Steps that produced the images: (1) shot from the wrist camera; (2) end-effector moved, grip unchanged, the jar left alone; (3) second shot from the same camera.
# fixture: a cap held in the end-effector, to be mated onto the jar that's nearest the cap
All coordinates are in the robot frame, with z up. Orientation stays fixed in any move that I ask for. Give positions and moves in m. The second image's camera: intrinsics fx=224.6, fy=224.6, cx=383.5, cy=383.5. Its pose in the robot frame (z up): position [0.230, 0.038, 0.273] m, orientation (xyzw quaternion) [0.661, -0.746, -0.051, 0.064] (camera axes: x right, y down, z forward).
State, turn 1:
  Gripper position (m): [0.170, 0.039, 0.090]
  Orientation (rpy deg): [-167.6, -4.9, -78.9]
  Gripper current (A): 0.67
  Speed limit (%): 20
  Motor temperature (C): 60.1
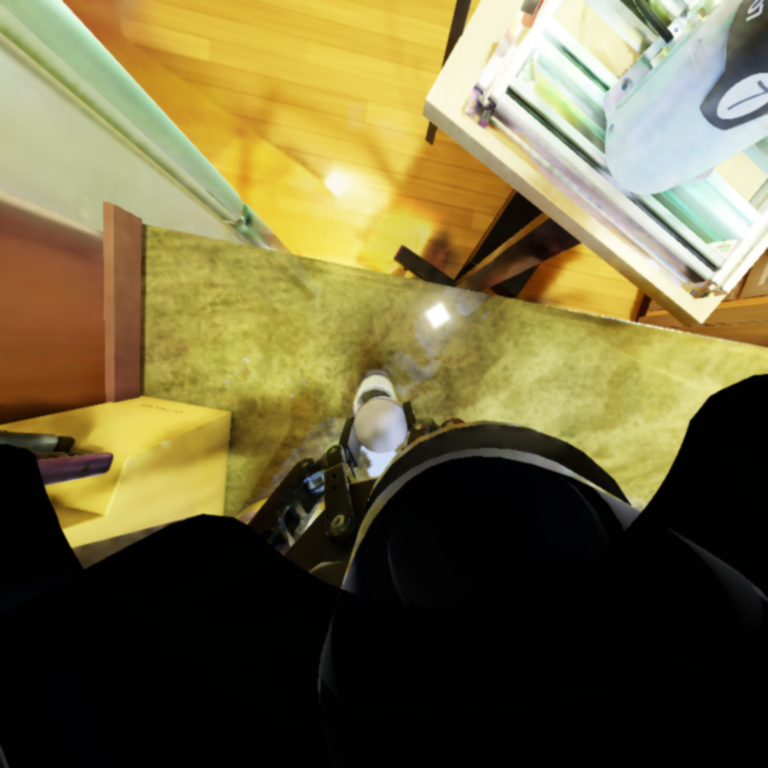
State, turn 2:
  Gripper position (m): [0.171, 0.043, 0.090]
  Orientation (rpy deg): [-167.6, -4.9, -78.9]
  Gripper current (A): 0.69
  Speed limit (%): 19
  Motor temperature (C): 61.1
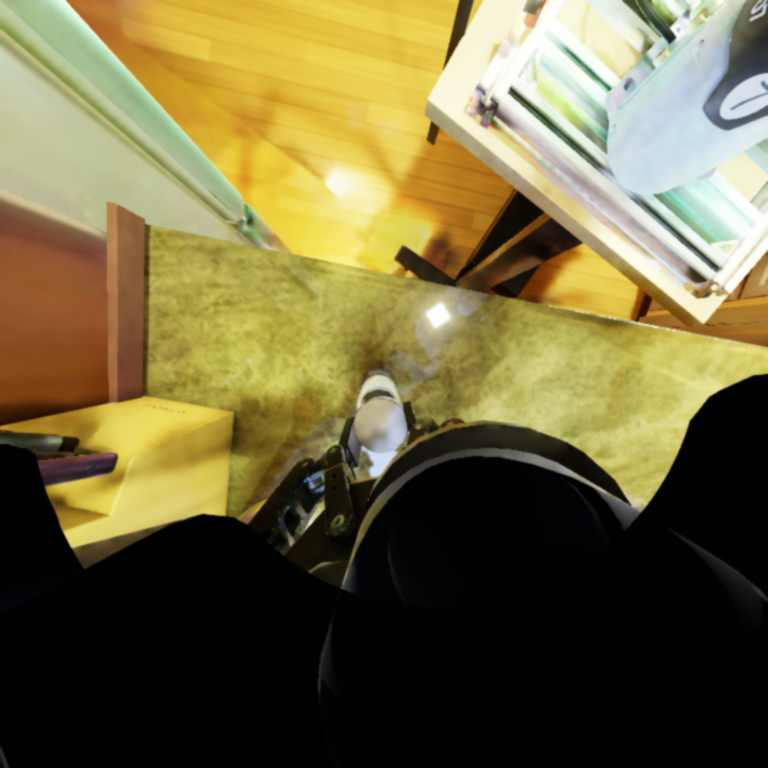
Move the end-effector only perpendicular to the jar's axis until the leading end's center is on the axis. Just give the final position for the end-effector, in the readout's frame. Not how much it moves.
[0.179, 0.045, 0.090]
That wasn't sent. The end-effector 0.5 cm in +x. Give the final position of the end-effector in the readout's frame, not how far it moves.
[0.176, 0.043, 0.090]
